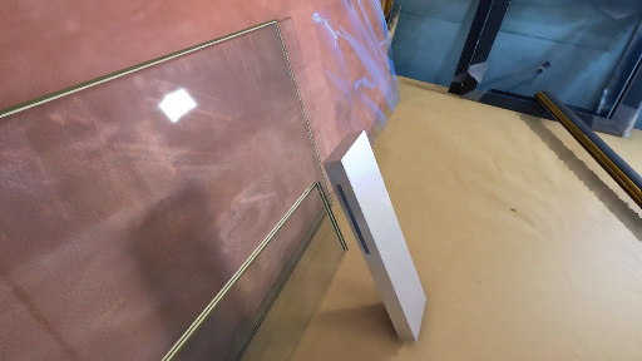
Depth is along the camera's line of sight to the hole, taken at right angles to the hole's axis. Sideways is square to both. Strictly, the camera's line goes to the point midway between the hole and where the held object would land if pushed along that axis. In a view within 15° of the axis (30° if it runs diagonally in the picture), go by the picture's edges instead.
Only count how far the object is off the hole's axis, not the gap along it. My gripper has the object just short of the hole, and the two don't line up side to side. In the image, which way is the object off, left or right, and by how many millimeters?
Left, 12 mm

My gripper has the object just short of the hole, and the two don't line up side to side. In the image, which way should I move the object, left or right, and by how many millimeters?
Right, 12 mm
